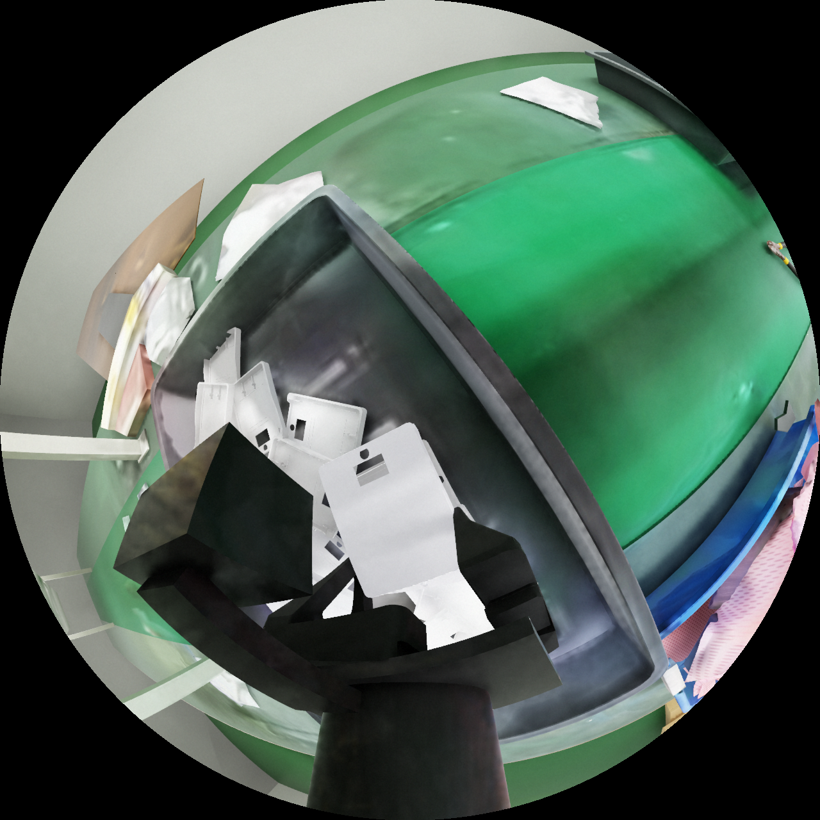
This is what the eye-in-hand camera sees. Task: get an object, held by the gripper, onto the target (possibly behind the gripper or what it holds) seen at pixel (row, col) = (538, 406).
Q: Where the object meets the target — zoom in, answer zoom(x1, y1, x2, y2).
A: zoom(190, 290, 560, 660)
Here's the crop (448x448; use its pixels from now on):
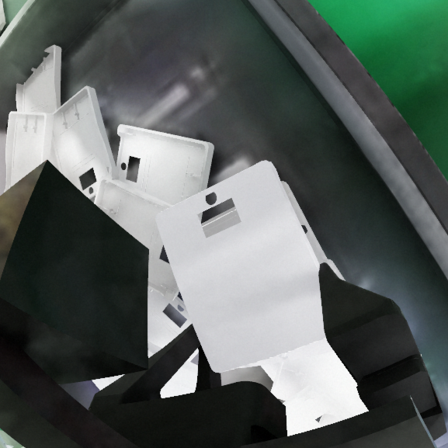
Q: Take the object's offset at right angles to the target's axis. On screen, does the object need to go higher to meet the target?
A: No
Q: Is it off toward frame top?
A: Yes
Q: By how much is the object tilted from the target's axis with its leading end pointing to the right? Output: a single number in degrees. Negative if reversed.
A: 0
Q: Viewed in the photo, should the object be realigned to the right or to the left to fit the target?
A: Left
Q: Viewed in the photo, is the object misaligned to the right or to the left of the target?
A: Right
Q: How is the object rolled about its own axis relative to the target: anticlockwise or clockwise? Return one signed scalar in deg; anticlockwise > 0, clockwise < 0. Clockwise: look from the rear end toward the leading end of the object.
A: 7
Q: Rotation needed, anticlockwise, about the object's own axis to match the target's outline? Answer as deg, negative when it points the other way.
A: -7
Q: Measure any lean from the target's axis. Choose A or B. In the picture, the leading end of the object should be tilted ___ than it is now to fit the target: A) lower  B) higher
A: B
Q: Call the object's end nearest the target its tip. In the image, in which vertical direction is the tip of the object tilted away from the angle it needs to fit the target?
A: Down
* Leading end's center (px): (246, 270)
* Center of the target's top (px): (262, 300)
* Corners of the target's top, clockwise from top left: (189, 245), (292, 213), (340, 350), (237, 369)
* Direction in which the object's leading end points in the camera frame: [0.26, 0.28, 0.92]
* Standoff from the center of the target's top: 30.5 mm
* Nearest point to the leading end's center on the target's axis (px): (245, 320)
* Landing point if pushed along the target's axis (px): (264, 256)
